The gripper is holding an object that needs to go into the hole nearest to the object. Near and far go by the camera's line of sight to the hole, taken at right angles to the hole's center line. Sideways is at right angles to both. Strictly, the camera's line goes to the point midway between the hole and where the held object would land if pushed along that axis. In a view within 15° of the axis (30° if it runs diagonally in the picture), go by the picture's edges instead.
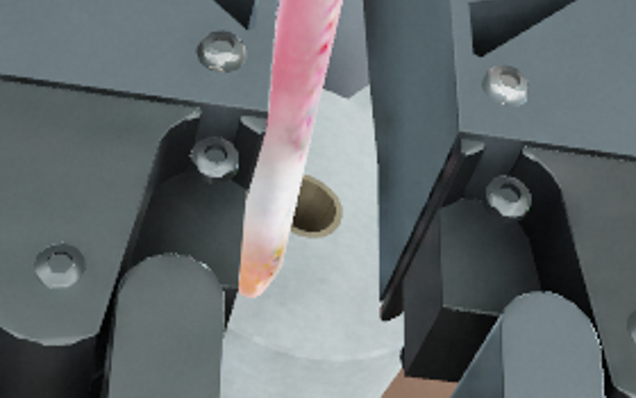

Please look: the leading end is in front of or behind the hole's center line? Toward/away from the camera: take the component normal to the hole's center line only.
In front

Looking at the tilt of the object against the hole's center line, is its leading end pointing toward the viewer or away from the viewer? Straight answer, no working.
Toward

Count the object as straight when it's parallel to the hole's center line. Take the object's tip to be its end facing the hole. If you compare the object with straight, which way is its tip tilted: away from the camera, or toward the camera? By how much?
Toward the camera, 6 degrees

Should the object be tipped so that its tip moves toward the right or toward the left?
Its tip should move toward the left.

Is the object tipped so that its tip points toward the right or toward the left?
Its tip points toward the right.

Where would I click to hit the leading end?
(249, 286)

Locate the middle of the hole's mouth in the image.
(305, 204)

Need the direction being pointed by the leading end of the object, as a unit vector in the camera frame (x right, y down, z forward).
[-0.19, 0.85, 0.49]

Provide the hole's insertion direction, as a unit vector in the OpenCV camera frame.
[-0.36, 0.72, 0.59]

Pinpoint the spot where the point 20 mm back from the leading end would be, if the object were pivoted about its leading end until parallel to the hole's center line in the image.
(297, 199)

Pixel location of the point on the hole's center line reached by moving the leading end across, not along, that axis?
(316, 186)
